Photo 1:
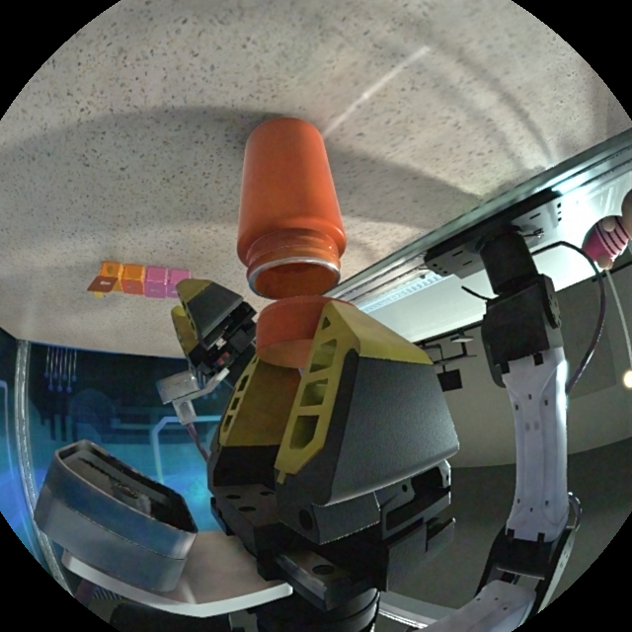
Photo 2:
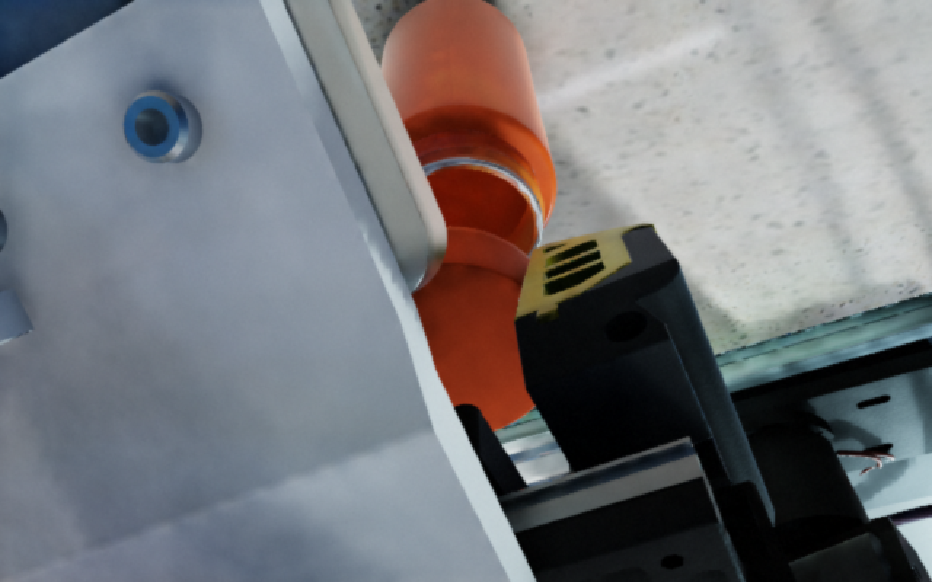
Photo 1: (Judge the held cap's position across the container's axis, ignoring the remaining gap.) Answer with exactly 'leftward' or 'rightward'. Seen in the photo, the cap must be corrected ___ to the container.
leftward
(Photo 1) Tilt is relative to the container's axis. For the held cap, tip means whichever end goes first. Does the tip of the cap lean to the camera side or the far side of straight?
It leans to the far side, by 6°.
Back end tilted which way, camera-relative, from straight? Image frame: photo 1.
Toward the camera.
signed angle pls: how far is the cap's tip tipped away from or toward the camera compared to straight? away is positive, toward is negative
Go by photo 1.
+6°
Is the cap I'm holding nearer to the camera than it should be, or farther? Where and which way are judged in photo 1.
It's farther than it should be.
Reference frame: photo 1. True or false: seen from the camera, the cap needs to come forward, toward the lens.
True
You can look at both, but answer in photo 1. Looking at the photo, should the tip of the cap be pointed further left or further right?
It should be pointed further left.
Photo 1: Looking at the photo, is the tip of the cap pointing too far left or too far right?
It's pointing too far right.
